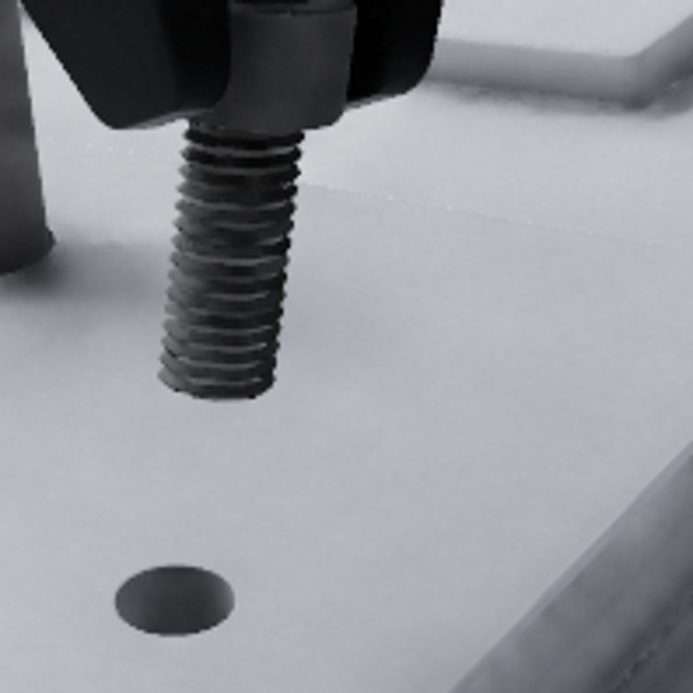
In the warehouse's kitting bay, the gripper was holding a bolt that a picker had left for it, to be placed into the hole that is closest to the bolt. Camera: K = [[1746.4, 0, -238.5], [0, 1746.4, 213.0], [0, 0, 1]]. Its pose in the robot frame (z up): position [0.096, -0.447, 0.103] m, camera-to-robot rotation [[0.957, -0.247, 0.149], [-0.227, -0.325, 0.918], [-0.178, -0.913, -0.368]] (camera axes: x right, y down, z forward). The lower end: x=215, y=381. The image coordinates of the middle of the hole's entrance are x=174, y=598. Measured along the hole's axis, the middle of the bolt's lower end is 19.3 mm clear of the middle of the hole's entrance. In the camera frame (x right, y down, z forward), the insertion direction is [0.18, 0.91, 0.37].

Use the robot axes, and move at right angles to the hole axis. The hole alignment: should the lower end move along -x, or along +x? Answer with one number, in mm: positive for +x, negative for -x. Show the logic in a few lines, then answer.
Move right ≈ -4.6 mm, along [0.92, -0.39, 0.00]
Move farther from the camera ≈ 1.0 mm, along [0.39, 0.92, 0.00]
x: -4.6 × 0.92 + 1.0 × 0.39 = -3.8 mm
Final answer: -3.8
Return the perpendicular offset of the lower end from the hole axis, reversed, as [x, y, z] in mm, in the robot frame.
[-3.8, 2.7, 0.0]
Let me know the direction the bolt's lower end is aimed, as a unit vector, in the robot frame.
[-0.22, -0.03, -0.98]
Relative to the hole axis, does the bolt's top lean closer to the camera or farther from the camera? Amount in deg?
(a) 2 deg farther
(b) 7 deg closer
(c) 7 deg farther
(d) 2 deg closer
c
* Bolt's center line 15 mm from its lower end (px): x=237, y=183
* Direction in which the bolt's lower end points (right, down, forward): [-0.03, 0.96, 0.29]
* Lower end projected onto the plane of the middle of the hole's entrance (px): x=236, y=603
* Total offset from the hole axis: 4.7 mm
